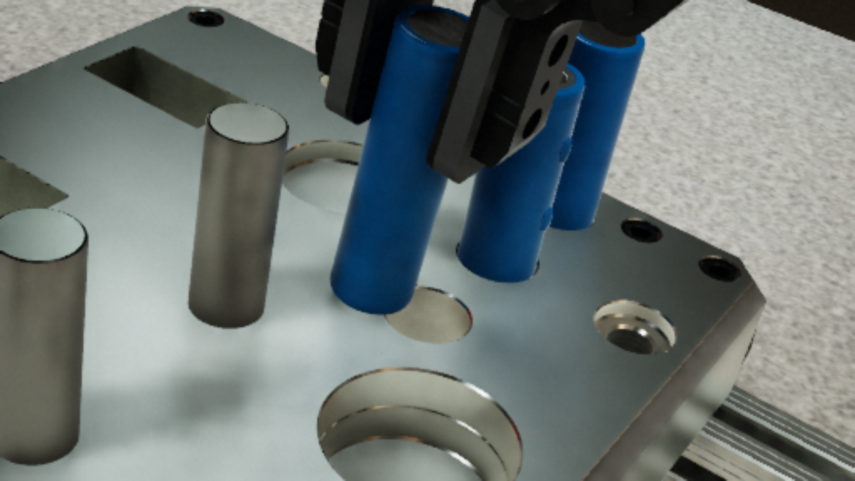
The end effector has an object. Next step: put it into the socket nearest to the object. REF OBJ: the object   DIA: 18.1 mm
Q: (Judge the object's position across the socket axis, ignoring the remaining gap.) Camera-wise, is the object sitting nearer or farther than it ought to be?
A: farther
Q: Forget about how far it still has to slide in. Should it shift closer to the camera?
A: Yes
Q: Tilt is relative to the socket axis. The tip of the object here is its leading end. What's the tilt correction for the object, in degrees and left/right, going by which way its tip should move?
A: 3° right
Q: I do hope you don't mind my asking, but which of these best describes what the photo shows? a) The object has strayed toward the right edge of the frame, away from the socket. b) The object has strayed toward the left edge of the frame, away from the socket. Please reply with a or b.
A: b
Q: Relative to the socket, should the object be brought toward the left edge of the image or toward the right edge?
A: It should be brought toward the right edge.
